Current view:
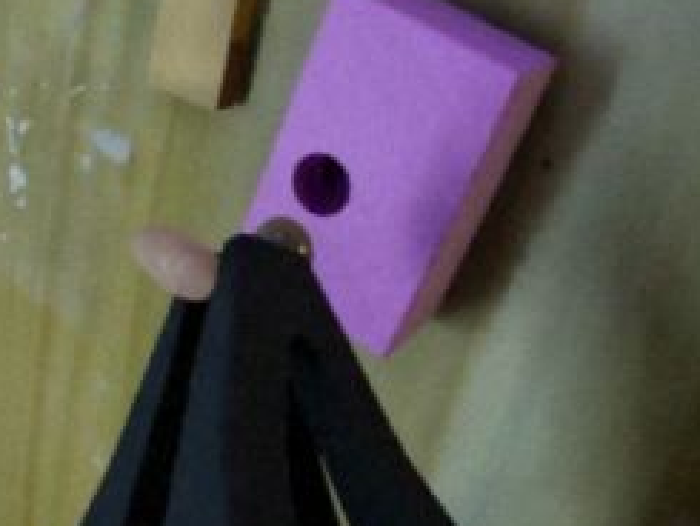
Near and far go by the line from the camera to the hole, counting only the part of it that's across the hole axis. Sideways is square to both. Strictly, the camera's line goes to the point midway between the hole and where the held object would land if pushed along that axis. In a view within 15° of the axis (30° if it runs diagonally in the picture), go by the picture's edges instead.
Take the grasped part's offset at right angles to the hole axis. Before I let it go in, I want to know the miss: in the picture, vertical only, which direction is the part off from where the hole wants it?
Down
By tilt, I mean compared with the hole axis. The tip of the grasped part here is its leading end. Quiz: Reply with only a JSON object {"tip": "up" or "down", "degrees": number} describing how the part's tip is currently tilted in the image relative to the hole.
{"tip": "down", "degrees": 13.2}
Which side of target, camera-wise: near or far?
Near.
